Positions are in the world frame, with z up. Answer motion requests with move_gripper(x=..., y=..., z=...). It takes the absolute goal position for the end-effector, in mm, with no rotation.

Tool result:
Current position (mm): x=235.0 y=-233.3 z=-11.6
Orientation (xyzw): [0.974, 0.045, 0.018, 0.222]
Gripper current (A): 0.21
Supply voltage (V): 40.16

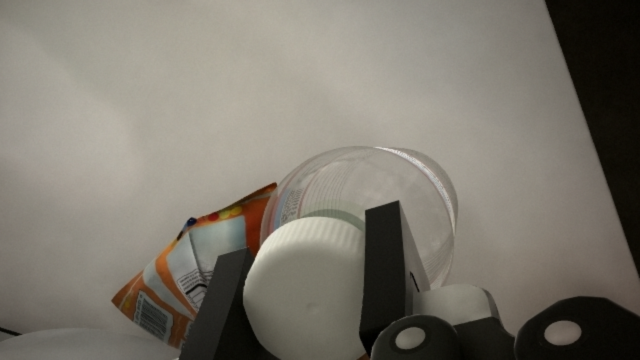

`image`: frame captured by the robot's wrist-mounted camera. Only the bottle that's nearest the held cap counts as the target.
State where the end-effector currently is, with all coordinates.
x=235.0 y=-233.3 z=-11.6
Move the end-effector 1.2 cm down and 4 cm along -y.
move_gripper(x=235.0, y=-273.3, z=-23.6)
